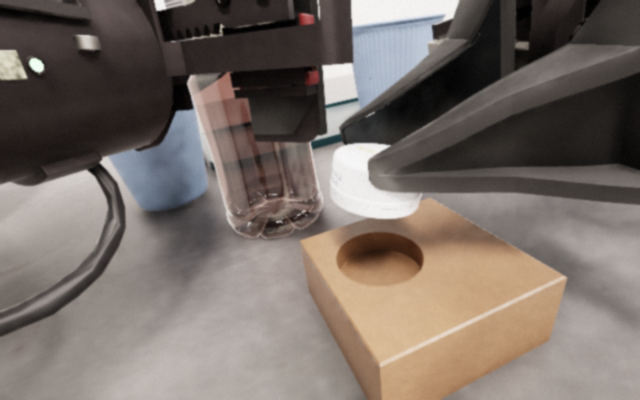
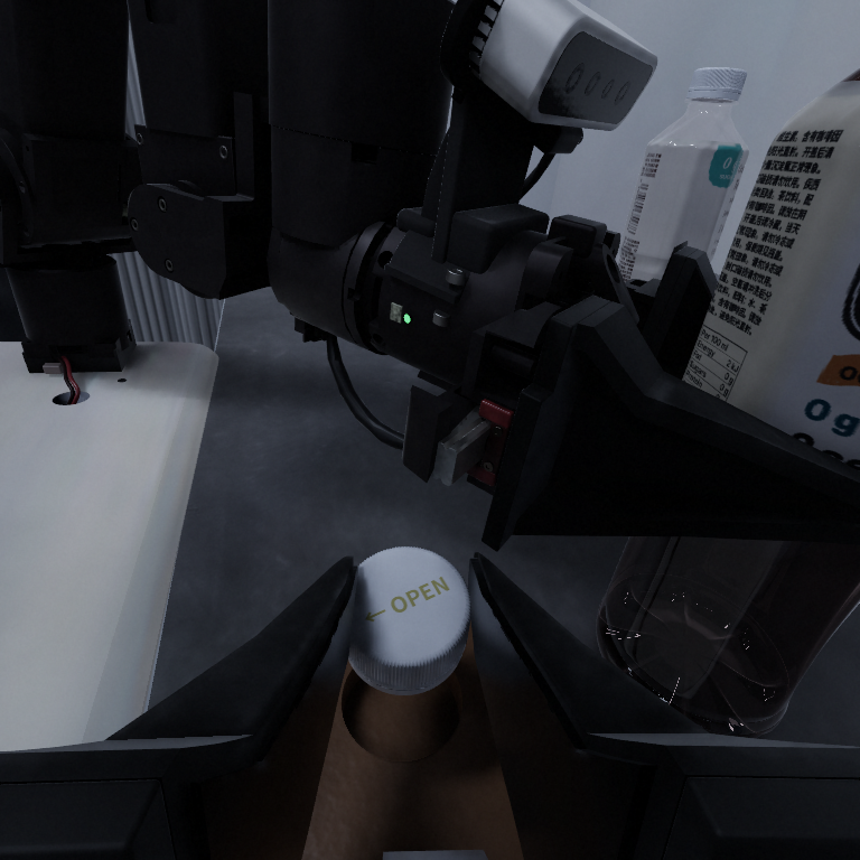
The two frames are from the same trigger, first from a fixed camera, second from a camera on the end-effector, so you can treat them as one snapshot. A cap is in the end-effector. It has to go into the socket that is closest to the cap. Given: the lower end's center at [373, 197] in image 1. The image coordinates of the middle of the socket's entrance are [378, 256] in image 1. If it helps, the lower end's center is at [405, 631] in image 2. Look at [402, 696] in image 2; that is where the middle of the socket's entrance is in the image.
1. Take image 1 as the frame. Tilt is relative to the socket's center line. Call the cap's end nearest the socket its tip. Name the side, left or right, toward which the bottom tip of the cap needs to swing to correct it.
right
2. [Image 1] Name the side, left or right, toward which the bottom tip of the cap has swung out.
left
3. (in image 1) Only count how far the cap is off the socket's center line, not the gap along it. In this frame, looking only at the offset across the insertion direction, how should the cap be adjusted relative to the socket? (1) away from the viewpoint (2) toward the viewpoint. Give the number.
1
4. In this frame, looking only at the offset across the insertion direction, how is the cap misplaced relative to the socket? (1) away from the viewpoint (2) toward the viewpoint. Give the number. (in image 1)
2
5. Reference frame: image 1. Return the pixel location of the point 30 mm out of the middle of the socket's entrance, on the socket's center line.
[375, 184]
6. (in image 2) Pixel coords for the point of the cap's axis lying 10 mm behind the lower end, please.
[406, 610]
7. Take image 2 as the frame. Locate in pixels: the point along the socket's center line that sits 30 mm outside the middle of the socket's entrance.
[407, 622]
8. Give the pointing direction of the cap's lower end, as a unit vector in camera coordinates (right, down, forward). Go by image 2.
[-0.06, 0.75, 0.66]
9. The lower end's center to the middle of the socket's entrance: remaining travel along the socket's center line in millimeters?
25.6 mm
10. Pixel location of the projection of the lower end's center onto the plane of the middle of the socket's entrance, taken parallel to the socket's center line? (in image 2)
[400, 692]
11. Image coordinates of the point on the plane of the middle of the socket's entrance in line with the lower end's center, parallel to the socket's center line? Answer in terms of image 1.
[376, 257]
